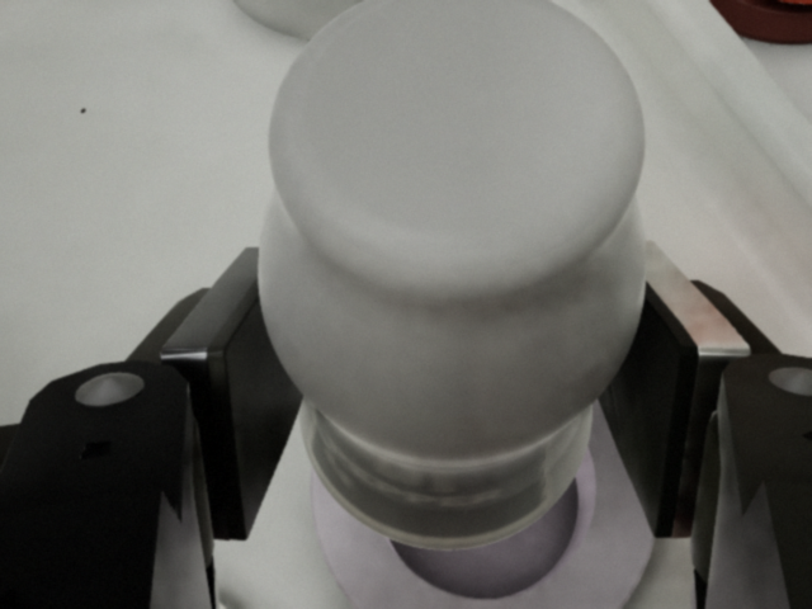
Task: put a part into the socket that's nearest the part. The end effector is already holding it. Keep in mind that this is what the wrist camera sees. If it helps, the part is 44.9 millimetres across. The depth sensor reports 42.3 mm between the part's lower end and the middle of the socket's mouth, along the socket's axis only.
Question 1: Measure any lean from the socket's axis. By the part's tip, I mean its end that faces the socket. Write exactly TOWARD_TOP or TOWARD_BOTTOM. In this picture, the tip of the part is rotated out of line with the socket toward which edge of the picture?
TOWARD_BOTTOM
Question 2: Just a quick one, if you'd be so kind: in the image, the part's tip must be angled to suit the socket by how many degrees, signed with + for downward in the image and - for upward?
-3°
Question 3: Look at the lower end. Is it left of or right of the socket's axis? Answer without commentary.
Left
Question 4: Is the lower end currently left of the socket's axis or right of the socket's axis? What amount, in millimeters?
Left, 7.4 mm
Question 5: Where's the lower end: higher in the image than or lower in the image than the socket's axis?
Higher
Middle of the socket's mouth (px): [482, 478]
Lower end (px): [444, 399]
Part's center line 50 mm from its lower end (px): [450, 238]
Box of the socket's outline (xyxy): [371, 371, 595, 598]
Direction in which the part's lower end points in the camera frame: [0.03, 0.42, 0.91]
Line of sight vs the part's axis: 18 degrees
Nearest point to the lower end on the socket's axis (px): [493, 436]
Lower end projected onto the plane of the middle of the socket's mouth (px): [445, 450]
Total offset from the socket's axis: 9.4 mm
